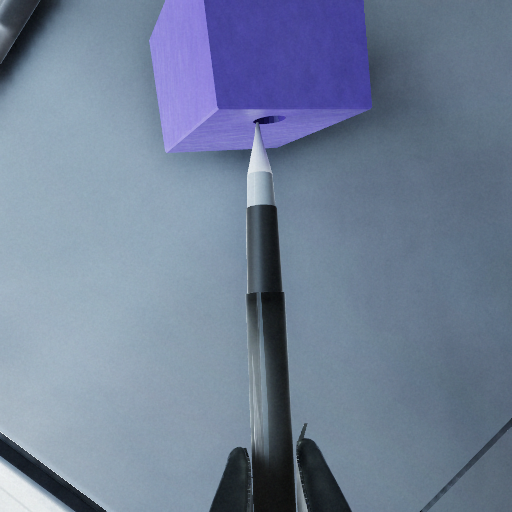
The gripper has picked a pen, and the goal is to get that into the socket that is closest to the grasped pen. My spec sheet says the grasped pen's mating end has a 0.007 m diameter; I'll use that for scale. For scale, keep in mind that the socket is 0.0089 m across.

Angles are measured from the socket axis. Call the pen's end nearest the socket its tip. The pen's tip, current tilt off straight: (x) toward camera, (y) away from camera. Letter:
y
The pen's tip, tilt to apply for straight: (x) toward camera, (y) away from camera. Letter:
x
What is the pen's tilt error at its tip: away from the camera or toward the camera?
The tip is off by 16° away from the camera.
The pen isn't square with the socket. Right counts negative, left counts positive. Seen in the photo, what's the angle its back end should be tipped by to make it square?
-4°
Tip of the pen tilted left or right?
Right
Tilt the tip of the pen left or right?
Left
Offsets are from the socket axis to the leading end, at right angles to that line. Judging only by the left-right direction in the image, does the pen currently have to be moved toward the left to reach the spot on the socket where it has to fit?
No
